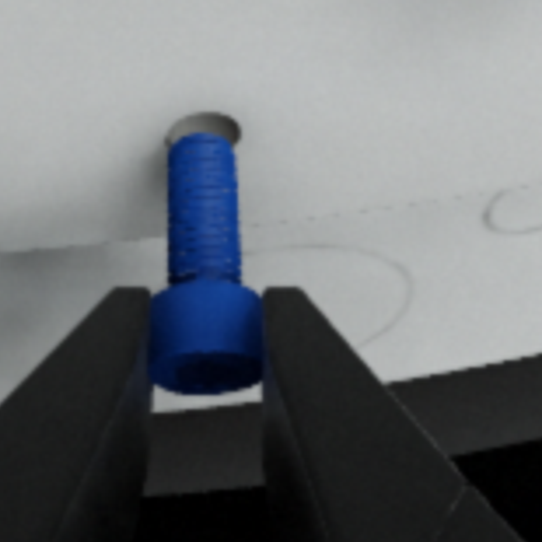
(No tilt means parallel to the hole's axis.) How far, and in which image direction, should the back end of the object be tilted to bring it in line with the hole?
5° to the right
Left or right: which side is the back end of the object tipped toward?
Left
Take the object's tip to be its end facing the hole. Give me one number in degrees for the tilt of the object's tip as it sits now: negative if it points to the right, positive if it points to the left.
-5°
